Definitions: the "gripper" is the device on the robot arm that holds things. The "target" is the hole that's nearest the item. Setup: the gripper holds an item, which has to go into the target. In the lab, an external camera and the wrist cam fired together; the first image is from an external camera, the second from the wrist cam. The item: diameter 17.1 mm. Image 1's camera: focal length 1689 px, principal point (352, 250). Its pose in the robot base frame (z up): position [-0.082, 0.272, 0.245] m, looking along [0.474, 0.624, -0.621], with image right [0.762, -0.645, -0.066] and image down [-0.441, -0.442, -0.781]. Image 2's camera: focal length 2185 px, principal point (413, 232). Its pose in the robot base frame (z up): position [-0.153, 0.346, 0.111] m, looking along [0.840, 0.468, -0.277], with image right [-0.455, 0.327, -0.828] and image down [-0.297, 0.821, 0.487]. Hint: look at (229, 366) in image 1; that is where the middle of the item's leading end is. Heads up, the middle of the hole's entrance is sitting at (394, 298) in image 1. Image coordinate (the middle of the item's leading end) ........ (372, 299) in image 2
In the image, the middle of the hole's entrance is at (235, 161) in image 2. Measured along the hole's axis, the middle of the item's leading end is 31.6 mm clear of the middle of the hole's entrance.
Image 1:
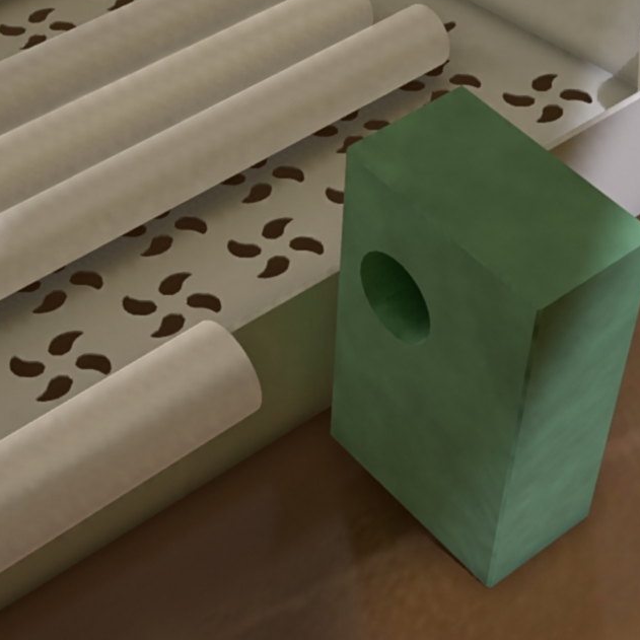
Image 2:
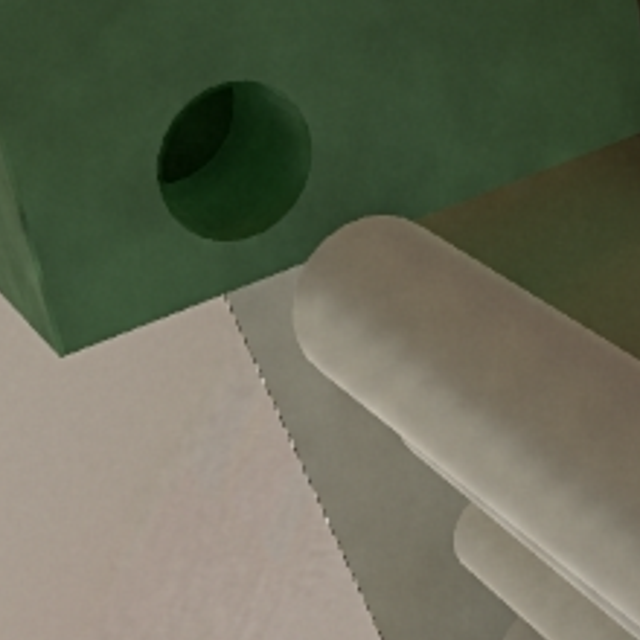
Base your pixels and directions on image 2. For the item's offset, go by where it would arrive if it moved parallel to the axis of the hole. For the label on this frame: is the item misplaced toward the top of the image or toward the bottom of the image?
Bottom
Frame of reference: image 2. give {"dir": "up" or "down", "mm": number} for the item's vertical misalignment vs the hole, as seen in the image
{"dir": "down", "mm": 5.3}
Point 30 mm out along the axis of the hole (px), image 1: (257, 381)
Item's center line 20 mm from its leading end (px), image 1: (129, 426)
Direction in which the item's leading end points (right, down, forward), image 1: [0.76, -0.45, 0.47]
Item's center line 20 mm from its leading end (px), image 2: (471, 369)
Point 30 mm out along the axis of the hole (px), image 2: (355, 245)
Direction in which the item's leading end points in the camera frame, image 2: [-0.46, -0.29, 0.84]
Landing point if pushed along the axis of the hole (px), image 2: (245, 206)
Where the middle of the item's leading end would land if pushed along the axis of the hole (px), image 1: (374, 279)
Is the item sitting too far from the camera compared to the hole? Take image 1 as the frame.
Yes
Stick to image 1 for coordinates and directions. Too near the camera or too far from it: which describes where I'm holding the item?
Too far from it.
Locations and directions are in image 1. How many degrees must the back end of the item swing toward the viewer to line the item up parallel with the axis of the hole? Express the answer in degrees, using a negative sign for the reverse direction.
0.3
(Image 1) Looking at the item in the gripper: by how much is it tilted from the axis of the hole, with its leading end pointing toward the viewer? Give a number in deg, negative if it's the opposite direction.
0.3
